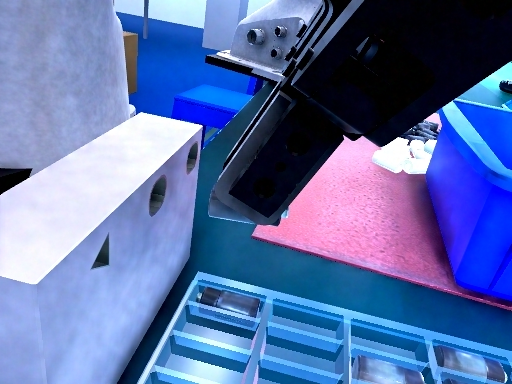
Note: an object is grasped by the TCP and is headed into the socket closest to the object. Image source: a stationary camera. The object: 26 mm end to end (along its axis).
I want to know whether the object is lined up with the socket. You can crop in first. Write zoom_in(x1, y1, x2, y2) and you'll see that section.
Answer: zoom_in(130, 80, 340, 290)
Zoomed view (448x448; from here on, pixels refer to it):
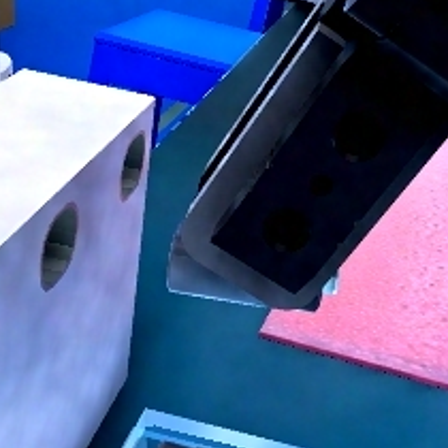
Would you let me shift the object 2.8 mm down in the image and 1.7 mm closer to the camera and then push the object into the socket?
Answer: No. Swing the object's back end 4 deg down in the image and 4 deg closer to the camera, pivoting on its leading end. Then make that move, and push it straight in.
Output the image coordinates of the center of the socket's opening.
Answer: (60, 246)
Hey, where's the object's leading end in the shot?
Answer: (173, 254)
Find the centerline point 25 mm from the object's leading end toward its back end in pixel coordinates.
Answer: (329, 279)
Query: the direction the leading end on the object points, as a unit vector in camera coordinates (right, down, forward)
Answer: [-0.99, -0.16, 0.02]
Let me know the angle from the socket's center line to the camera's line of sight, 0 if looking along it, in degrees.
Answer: 72 deg
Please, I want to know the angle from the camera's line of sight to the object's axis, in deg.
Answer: 83 deg
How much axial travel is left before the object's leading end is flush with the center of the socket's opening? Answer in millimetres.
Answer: 17.7 mm
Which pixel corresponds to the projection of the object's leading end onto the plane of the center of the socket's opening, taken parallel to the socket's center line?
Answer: (67, 229)
